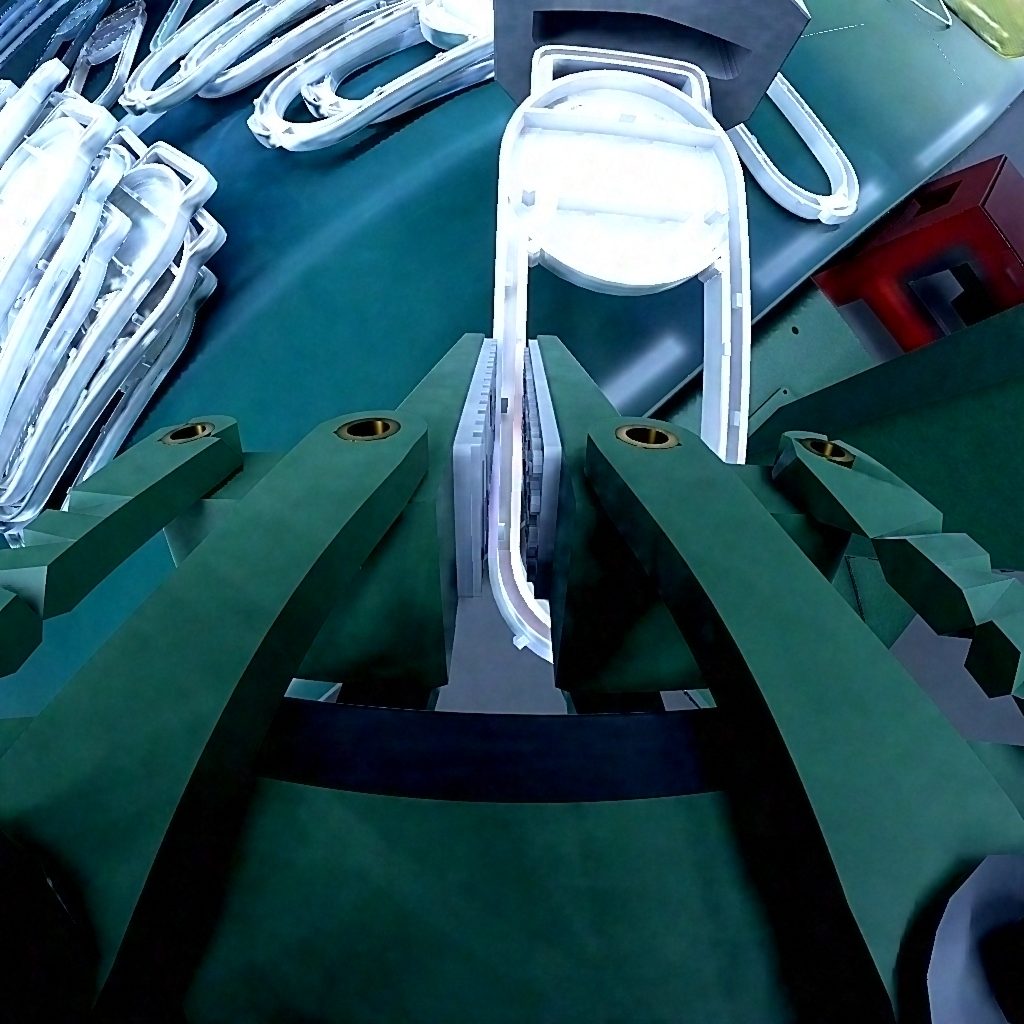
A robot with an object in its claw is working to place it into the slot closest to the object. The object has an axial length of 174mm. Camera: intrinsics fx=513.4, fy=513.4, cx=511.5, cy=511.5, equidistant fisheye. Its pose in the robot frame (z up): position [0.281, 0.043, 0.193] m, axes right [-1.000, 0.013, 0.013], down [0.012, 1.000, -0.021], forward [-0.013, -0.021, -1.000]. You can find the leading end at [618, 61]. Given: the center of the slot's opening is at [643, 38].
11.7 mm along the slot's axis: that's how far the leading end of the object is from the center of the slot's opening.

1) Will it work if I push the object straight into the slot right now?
Not yet. Tilt the object's tail end 12° toward the camera, pivoting on its leading end. Shift the object 0.0079 m right. Then push it straight in.
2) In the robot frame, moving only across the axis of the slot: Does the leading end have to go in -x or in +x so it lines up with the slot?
-x
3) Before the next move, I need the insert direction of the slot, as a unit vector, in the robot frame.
[-0.08, -1.00, 0.00]
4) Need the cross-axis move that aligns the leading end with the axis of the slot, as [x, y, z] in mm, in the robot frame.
[-7.5, 0.6, 2.4]
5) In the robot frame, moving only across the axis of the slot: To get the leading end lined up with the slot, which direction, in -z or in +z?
+z
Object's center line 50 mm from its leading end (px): [624, 208]
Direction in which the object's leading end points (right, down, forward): [0.03, -0.98, -0.19]
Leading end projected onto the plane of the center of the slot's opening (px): [616, 40]
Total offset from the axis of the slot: 0.0079 m
